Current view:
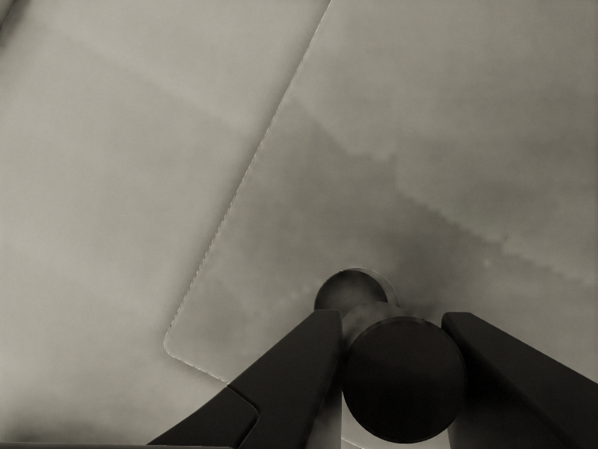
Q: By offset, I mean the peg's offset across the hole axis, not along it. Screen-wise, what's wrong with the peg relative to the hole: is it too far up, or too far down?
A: It's too far down on the screen.
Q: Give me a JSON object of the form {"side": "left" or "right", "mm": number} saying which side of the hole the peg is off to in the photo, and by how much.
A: {"side": "right", "mm": 3.7}
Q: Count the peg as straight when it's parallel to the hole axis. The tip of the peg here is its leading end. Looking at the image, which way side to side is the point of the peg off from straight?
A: Right
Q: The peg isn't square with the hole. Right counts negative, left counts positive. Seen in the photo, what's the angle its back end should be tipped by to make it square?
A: -4°
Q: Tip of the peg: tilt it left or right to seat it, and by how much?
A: Left by 4°
